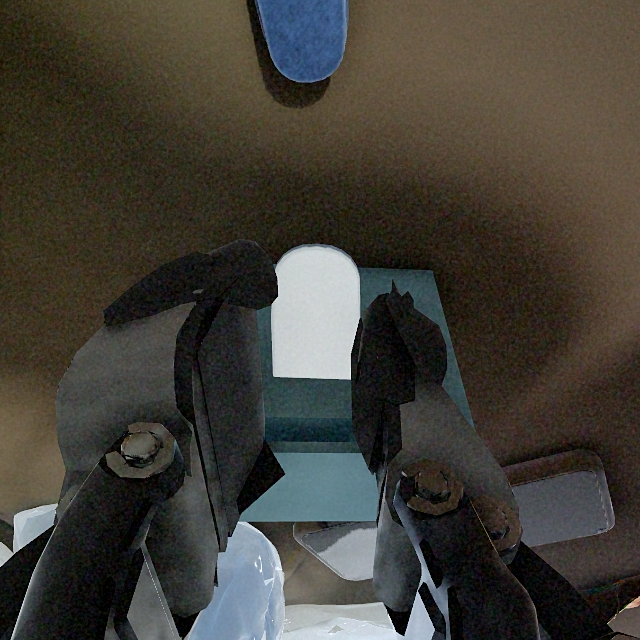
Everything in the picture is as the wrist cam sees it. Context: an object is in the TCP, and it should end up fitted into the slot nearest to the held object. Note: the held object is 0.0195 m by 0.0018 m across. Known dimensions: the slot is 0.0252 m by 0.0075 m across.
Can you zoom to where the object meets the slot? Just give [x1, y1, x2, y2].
[220, 170, 540, 490]
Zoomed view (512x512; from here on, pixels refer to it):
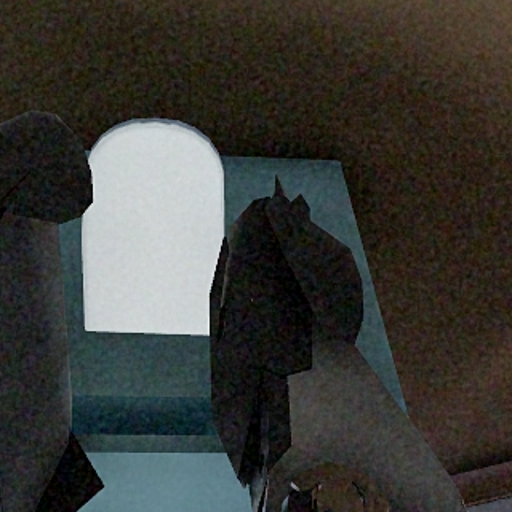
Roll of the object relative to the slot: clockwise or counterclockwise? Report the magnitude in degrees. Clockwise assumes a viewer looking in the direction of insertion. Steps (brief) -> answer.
Across its leading end, its midline runs from (85, 327) to (217, 332)
Matched to the slot, that would run from (85, 331) to (217, 328)
So it's rolled about 5° clockwise
So: clockwise, 5 deg
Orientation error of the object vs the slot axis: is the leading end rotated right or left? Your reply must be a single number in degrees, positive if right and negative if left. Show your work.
Leading end at (151, 329)
30 mm back along its center line: (154, 166)
If it were straight, that would be at (172, 179)
The difference has a component of 20.1 px left
At about 7.96 px/mm, that's 20.1 / 7.96 = 2.5 mm
Its rear end leans asin(2.5 / 30) = 5° that way, so its leading end points right
So: 5
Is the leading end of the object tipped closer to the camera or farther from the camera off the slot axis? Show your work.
If it were straight, the object would be seen about 39° from end-on
It's seen about 43° from end-on
Its rear end leans 43 - 39 = 4° farther from the camera, so its leading end points closer to the camera
So: closer
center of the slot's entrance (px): (140, 415)
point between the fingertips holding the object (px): (153, 237)
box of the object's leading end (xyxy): [84, 323, 217, 336]
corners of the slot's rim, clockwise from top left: (64, 395), (214, 397), (218, 435), (63, 434)
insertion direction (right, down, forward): [-0.10, 0.69, 0.71]
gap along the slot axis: 22.7 mm
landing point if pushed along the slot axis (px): (138, 416)
